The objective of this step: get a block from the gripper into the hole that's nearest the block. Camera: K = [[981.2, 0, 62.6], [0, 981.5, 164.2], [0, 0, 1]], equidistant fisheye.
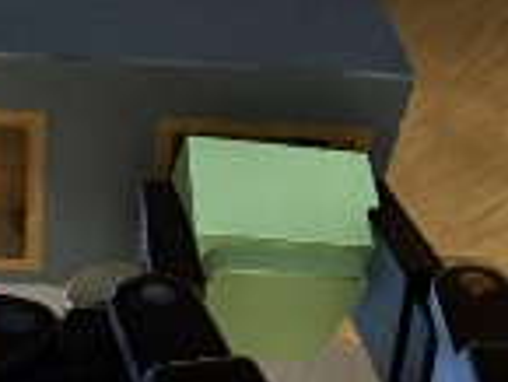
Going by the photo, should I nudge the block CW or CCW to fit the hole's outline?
Nudge it 6° CCW.
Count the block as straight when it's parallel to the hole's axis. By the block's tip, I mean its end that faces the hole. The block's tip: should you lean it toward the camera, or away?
away
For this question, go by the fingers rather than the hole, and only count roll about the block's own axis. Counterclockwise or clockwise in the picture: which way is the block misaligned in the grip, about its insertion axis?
clockwise
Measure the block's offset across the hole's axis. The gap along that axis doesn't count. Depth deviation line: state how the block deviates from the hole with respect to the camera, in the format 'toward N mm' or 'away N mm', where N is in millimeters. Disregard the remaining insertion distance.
toward 4.8 mm
